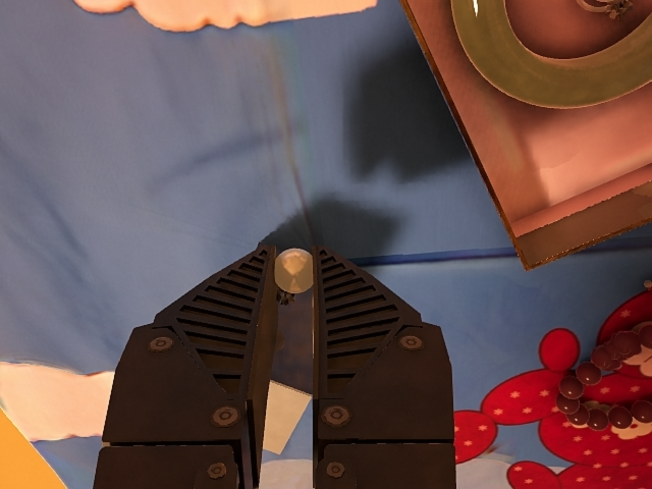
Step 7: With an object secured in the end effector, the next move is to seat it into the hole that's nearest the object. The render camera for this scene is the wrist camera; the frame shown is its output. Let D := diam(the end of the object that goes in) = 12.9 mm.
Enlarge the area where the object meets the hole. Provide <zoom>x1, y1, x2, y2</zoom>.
<zoom>200, 220, 410, 430</zoom>
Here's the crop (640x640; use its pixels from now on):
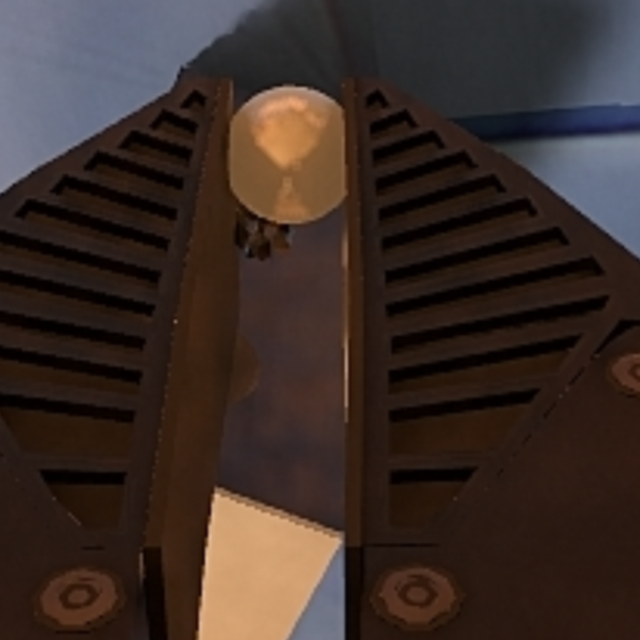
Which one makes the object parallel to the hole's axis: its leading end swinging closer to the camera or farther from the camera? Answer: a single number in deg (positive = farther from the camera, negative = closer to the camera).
-5
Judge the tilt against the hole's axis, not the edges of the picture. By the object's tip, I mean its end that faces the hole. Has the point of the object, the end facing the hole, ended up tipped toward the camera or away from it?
Away from it
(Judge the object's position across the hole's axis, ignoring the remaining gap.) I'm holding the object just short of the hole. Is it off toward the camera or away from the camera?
It's off toward the camera.
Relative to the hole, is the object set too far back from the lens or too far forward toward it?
Too far forward toward the lens, 4.0 mm.
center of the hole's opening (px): (200, 357)
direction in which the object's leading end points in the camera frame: [-0.33, 0.74, 0.59]
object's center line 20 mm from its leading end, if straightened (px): (312, 109)
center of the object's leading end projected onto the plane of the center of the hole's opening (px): (194, 381)
